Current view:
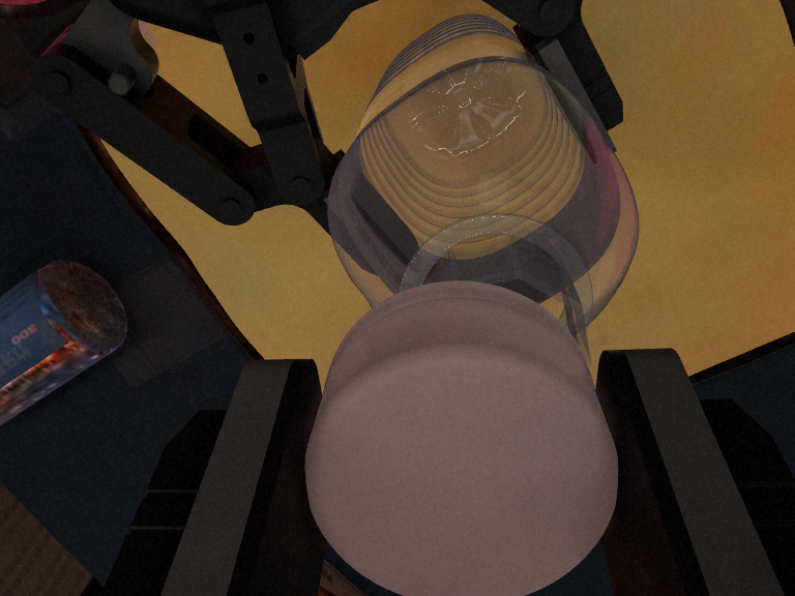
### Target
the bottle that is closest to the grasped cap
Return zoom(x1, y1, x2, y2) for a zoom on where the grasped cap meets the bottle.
zoom(140, 70, 590, 520)
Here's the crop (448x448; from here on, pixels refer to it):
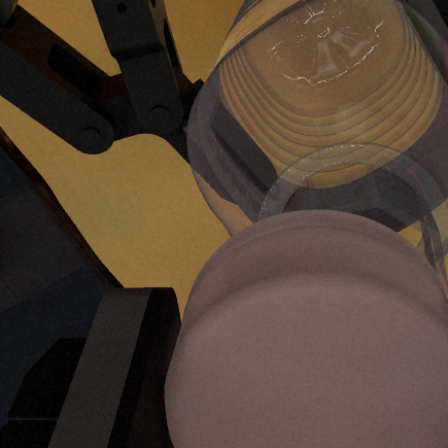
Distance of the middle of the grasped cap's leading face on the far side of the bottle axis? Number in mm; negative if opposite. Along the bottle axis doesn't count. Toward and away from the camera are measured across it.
-4.0
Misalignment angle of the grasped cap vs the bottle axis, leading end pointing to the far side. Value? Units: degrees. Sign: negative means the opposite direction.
2
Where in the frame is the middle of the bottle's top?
(360, 280)
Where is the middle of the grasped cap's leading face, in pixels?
(315, 330)
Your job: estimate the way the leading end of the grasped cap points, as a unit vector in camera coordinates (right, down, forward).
[0.06, -0.39, 0.92]
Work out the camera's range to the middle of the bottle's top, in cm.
10.5 cm
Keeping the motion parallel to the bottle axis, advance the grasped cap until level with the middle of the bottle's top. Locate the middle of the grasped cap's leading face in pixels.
(314, 260)
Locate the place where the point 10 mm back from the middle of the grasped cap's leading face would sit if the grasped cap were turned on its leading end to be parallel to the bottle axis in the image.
(317, 381)
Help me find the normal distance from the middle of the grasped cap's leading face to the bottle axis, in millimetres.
7.6
